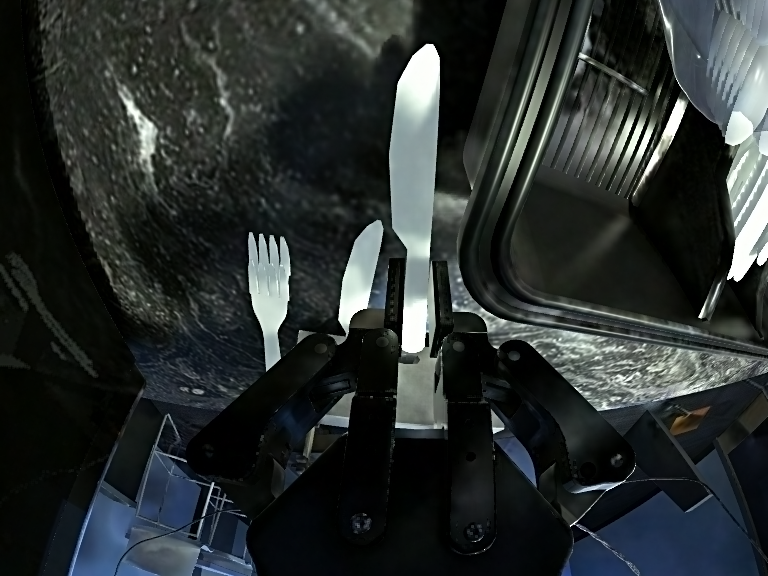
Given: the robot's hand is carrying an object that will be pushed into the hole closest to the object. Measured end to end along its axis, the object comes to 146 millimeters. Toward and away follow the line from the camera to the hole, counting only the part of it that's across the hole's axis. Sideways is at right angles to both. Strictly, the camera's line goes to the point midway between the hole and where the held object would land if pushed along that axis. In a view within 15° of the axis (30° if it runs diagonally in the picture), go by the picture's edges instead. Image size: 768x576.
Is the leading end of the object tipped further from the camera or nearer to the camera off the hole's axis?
nearer
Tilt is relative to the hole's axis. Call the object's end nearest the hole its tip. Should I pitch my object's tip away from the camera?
Yes.
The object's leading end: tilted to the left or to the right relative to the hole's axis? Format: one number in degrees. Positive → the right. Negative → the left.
16
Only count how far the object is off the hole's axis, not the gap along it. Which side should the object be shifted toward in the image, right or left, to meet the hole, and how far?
Left, 1.5 mm
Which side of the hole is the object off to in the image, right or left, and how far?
Right, 1.5 mm
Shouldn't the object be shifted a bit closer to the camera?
Yes
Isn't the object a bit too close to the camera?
No
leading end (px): x=412, y=351
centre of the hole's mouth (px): x=405, y=359
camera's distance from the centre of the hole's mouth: 19.7 cm
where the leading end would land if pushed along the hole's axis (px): x=408, y=359
